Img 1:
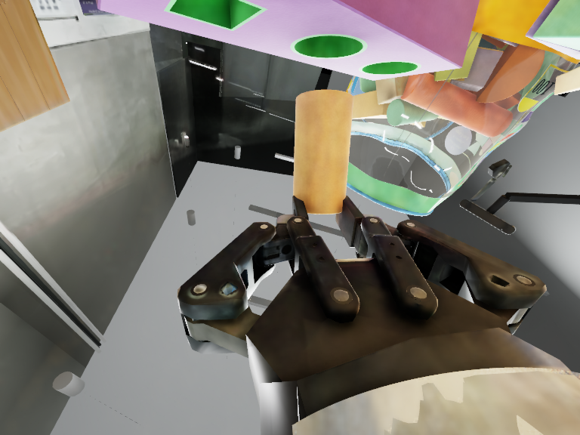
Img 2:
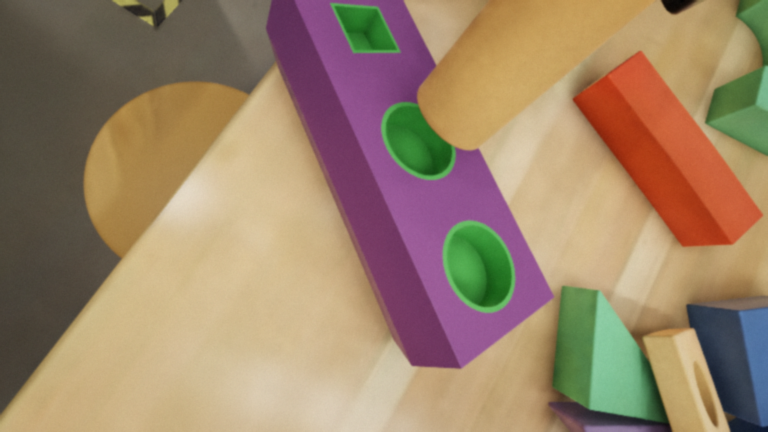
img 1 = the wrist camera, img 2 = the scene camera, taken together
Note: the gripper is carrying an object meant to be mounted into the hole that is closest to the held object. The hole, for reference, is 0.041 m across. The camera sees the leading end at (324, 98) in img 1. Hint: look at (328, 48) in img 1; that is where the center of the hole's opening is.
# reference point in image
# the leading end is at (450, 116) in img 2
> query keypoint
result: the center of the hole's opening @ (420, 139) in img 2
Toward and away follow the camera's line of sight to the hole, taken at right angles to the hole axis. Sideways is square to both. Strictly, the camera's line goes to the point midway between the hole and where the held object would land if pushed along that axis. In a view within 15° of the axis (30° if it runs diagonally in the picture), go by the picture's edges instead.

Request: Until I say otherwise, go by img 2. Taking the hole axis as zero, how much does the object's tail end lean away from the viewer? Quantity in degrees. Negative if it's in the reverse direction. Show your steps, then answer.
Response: Leading end at (450, 116)
50 mm back along its center line: (544, 21)
If it were straight, that would be at (542, 29)
The difference has a component of 9.0 px away from the viewer
At about 1.26 px/mm, that's 9.0 / 1.26 = 7.1 mm
Its tail end leans asin(7.1 / 50) = 8° that way, so its leading end points toward the viewer
=> 8

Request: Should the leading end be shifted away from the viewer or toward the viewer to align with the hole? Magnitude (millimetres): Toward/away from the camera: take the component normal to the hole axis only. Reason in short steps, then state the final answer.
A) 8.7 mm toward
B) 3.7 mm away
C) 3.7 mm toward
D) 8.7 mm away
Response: Img 2: leading end at (450, 116), hole at (420, 139)
Img 1: leading end at (324, 98), hole at (328, 48)
Let g be the gap along the axis, d the offset away from img 2's camera, and s the offset downward in img 2
s ≈ 1.7 mm
In img 2 it looks 16.7 mm out along the axis: 0.73 g + 0.68 d = 16.7
In img 1 it looks 26.6 mm out along the axis: 0.97 g - 0.24 d + 0.1 s = 26.6
Solving: g = 26.3 mm, d = -3.7 mm
=> B

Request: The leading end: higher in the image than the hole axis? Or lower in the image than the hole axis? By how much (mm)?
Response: Lower, 1.7 mm
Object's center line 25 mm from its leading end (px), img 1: (322, 137)
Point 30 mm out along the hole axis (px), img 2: (456, 105)
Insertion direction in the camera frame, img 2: [-0.45, 0.34, 0.83]
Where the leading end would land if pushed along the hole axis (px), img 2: (418, 145)
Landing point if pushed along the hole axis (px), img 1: (328, 50)
